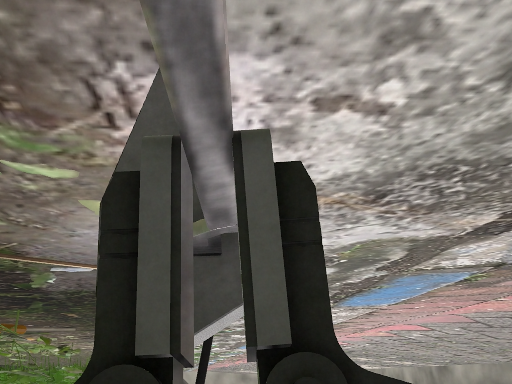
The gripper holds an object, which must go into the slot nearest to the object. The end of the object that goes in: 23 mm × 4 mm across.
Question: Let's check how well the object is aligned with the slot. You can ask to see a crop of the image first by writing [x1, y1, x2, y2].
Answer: [90, 30, 350, 290]
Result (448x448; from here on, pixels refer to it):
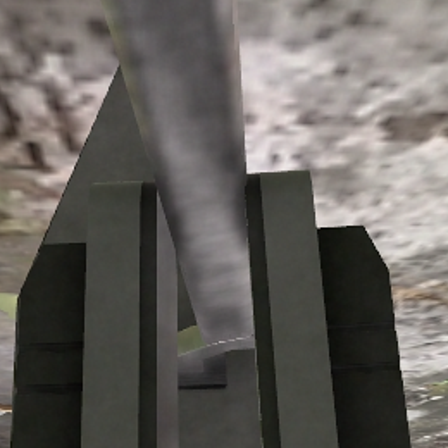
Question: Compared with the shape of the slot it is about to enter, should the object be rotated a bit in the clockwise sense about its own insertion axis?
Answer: Yes
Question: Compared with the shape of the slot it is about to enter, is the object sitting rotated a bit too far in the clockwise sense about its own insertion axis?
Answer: No
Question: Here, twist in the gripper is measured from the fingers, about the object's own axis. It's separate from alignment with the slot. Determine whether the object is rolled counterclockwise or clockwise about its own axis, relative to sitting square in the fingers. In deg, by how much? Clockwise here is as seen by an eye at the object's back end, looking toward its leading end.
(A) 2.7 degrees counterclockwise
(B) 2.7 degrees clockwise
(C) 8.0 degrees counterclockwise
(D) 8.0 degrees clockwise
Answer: C
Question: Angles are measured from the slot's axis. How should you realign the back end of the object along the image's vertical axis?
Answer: Tilt it up
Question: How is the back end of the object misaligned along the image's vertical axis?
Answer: Tilted down
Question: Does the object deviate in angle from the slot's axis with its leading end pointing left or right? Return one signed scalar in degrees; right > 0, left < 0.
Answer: +0.8
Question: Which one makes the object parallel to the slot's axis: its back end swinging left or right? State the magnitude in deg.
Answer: Right, 0.8 degrees
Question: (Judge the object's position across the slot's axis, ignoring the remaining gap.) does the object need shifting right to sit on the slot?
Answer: no
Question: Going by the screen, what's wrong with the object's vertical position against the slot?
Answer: It's high
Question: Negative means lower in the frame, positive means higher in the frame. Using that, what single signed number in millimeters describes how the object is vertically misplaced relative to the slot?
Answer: +2.7 mm
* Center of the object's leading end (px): [232, 356]
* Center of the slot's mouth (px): [155, 372]
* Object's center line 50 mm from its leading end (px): [219, 280]
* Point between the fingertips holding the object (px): [208, 275]
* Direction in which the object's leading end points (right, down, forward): [-0.02, 0.27, 0.96]
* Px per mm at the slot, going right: 5.6
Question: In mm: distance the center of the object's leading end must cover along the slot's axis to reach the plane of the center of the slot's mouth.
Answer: Hard to tell when looking along the axis: probably 0 to 7 mm. A look from the side would help.
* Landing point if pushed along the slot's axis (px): [232, 358]
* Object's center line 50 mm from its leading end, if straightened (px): [225, 270]
